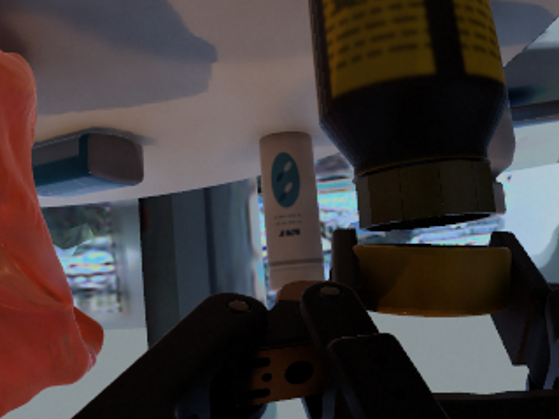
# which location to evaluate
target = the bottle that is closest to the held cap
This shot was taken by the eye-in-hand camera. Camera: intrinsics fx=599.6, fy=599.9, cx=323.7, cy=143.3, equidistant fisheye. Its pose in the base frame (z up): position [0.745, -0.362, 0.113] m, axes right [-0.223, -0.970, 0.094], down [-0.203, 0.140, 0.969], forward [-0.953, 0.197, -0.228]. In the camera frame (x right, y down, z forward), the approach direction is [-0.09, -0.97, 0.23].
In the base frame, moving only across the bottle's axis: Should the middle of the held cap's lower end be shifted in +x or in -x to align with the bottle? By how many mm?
Can't tell exactly from this view: probably between 15.0 mm -x and 7.0 mm +x. I'd look again from closer, or from another side.

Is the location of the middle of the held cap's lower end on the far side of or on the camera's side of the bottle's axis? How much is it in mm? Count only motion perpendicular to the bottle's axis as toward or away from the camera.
Can't tell exactly from this view: probably between 6.0 mm to the camera's side and 18.0 mm to the far side. I'd look again from closer, or from another side.

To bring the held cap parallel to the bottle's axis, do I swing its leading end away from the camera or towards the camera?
away

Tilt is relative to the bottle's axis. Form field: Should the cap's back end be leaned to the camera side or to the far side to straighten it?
The back end should be leaned 3.8° to the camera side.

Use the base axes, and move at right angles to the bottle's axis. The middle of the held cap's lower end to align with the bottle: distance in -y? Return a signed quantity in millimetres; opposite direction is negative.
0.0

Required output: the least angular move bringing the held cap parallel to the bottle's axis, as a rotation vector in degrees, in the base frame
[9, 3, 0]

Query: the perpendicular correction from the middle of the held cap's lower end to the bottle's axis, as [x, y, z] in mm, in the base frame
[0.2, 0.0, 0.0]

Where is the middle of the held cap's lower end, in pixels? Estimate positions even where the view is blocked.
(431, 244)

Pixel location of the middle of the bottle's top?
(428, 223)

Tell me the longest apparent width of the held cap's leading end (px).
160 px

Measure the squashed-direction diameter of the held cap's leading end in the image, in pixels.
4 px

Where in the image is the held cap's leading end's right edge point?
(510, 246)

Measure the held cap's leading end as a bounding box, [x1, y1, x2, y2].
[351, 241, 511, 247]

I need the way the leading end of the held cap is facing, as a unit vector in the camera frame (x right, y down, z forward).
[0.05, -0.99, 0.14]

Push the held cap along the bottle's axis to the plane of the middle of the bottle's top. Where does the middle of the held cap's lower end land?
(428, 223)
